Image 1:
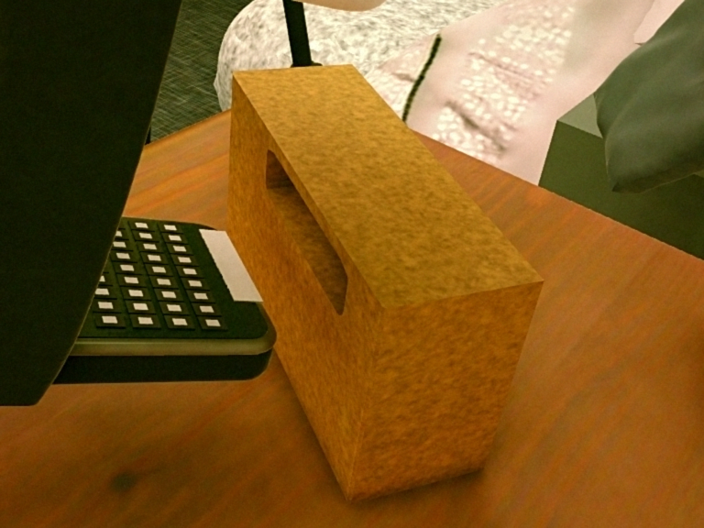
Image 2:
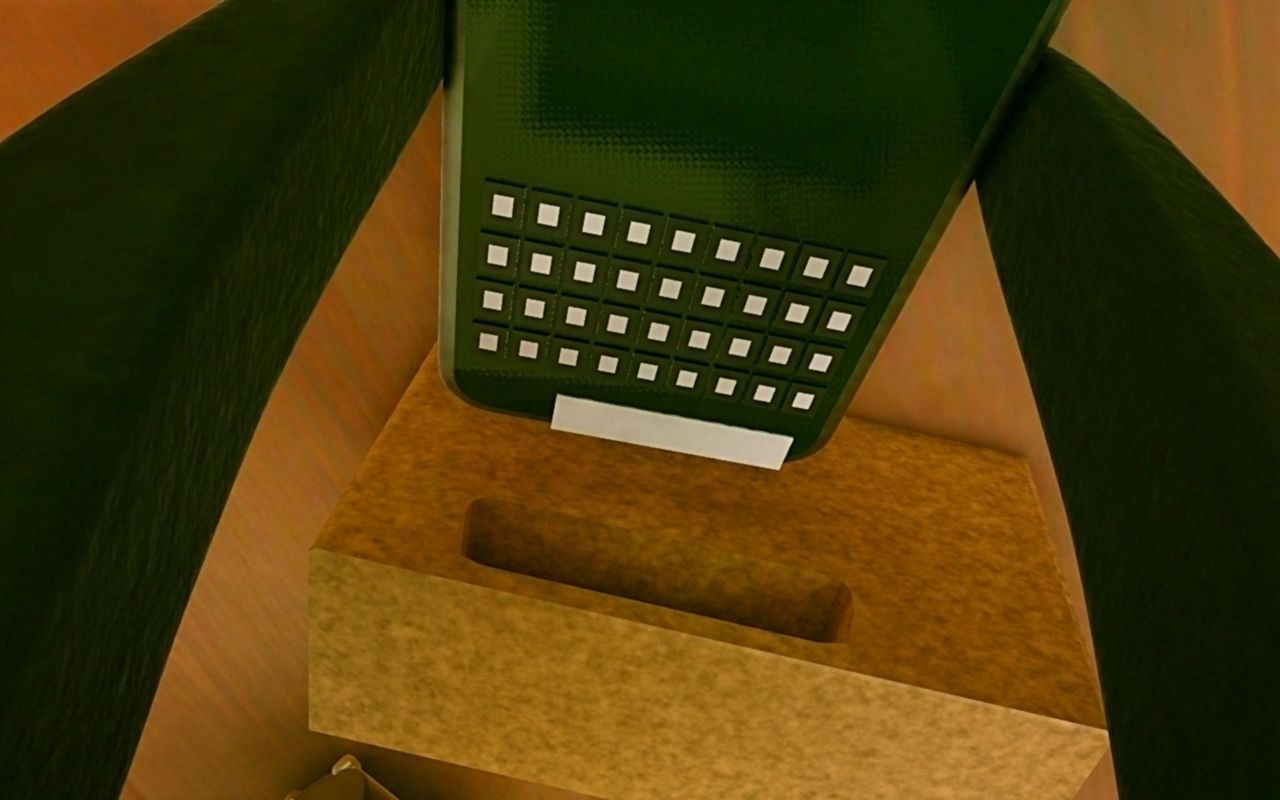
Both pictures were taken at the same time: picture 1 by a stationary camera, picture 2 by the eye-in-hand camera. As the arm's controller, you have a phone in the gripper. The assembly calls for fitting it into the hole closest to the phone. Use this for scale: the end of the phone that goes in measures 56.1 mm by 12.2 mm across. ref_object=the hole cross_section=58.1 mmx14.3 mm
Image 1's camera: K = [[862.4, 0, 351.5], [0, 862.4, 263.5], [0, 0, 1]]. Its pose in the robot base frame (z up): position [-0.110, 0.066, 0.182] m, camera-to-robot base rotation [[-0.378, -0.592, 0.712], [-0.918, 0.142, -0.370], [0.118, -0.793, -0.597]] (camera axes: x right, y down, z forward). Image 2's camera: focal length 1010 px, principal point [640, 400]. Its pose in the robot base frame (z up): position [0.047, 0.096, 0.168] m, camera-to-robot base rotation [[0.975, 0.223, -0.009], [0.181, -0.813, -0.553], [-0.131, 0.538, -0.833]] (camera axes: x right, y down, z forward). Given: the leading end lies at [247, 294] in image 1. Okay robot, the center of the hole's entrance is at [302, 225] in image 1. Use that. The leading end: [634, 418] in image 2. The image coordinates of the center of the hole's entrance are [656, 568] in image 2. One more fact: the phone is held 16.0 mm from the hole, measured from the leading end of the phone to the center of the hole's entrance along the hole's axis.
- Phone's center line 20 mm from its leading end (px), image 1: [167, 292]
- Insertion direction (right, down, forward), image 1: [0.92, -0.14, 0.37]
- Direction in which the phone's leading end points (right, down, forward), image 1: [0.88, 0.04, 0.48]
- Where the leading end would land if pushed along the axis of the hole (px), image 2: [615, 501]
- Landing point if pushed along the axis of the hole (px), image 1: [308, 284]

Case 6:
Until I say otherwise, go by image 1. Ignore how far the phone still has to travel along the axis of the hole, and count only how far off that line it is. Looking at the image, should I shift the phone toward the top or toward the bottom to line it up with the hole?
Shift it toward the top of the image.

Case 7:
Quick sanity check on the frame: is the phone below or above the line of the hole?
Below

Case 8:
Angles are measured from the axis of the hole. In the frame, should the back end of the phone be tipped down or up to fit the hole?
down

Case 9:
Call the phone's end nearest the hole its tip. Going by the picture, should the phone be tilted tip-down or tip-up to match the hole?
tip-up

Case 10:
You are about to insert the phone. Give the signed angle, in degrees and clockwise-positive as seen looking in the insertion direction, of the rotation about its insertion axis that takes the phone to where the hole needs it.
+5°

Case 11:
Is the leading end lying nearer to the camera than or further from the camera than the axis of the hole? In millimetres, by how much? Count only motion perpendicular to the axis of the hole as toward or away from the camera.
1.8 mm further

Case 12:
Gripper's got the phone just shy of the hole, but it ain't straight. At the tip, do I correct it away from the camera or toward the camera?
Toward
